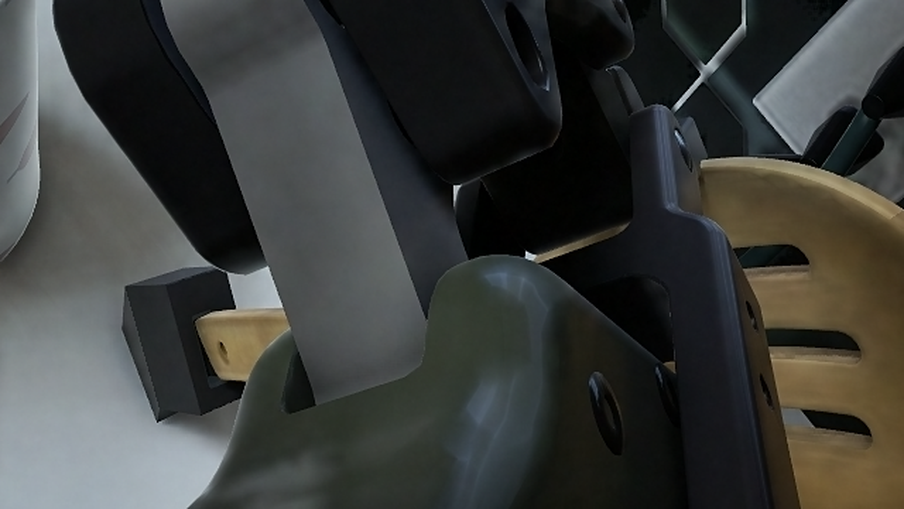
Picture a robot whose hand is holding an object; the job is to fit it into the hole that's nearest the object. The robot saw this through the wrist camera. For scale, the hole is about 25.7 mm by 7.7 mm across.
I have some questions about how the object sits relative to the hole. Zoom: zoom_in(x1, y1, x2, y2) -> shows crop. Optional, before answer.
zoom_in(130, 270, 330, 470)
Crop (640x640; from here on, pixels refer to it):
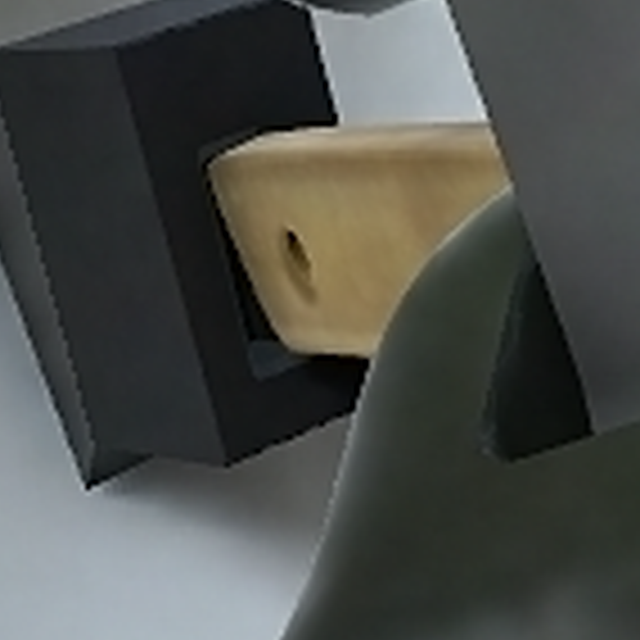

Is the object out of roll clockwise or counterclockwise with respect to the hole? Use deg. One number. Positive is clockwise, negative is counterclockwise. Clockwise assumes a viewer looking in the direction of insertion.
-7

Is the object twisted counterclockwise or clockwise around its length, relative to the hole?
Counterclockwise

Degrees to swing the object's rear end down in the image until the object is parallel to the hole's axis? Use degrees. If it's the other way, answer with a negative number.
1

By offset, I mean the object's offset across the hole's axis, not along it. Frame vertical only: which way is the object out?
Toward the top

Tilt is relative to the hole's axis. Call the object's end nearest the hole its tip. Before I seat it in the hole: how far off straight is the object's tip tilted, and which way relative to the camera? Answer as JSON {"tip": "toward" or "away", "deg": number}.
{"tip": "away", "deg": 11}

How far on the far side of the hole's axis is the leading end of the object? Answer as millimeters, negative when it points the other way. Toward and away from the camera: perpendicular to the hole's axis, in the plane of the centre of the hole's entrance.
0.3
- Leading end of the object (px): [263, 245]
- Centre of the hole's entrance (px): [255, 254]
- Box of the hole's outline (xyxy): [199, 140, 310, 368]
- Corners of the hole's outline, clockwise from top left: [199, 160], [256, 140], [310, 345], [255, 368]
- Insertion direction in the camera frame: [-0.68, 0.04, 0.73]
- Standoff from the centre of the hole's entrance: 1.0 mm
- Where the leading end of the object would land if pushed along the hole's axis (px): [258, 245]
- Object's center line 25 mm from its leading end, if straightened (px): [372, 252]
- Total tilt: 11°
